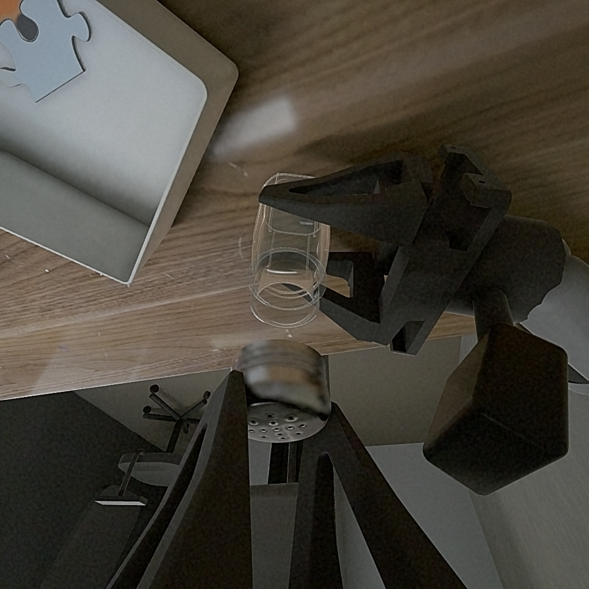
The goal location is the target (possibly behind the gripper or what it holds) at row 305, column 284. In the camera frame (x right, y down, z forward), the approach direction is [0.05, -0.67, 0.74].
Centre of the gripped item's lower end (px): (278, 368)
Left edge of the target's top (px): (249, 302)
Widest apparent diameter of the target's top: 70 px
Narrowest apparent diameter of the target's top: 49 px
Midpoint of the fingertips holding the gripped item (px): (278, 395)
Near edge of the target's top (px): (287, 278)
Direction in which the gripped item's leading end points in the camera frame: [-0.01, -0.67, 0.74]
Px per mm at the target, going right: 2.3
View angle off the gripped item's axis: 57°
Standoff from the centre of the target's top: 30.1 mm
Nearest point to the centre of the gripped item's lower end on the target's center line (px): (278, 365)
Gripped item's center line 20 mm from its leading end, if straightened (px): (273, 424)
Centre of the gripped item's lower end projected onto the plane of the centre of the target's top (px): (284, 308)
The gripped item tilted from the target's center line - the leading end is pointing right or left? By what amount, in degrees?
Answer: Left, 3°
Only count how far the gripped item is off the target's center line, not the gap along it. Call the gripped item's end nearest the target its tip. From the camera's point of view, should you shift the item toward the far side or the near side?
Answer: The near side
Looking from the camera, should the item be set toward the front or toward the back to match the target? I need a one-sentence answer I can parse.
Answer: It should be set toward the front.
